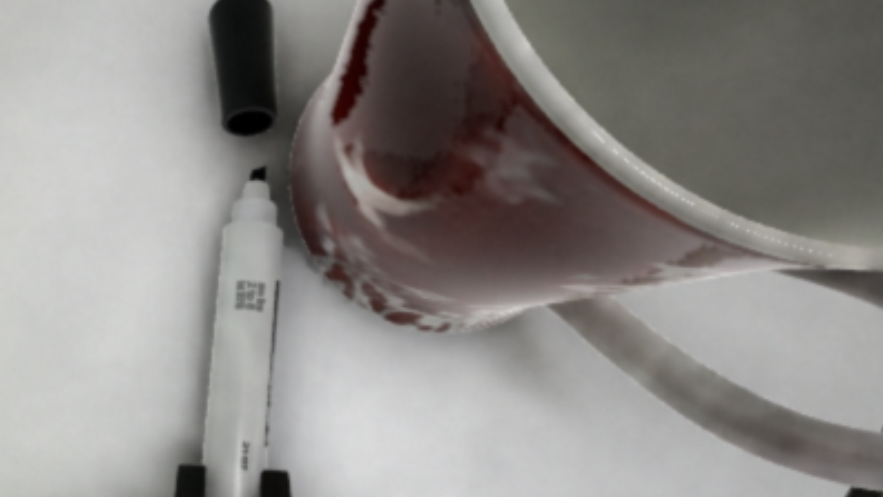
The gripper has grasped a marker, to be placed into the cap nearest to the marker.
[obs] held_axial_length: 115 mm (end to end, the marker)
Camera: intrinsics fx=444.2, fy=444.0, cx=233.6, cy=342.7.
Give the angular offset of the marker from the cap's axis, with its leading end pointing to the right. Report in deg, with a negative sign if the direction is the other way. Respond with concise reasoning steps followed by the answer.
Leading end at [260, 167]
50 mm back along its center line: [246, 340]
If it were straight, that would be at [273, 342]
The difference has a component of 26.6 px to the left
At about 3.64 px/mm, that's 26.6 / 3.64 = 7.3 mm
Its back end leans asin(7.3 / 50) = 8° that way, so its leading end points to the right
Answer: 8

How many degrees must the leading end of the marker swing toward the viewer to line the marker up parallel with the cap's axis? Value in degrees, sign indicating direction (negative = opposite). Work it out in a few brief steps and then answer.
If it were straight, the marker would be seen about 67° from end-on
It's seen about 60° from end-on
Its back end leans 67 - 60 = 7° toward the viewer, so its leading end points away from the viewer
Answer: 7
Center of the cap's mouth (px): [249, 122]
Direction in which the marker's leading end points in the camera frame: [0.08, -0.99, 0.13]
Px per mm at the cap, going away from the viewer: 1.8
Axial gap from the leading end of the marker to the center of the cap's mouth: 14.0 mm
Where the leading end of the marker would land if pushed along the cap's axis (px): [256, 119]
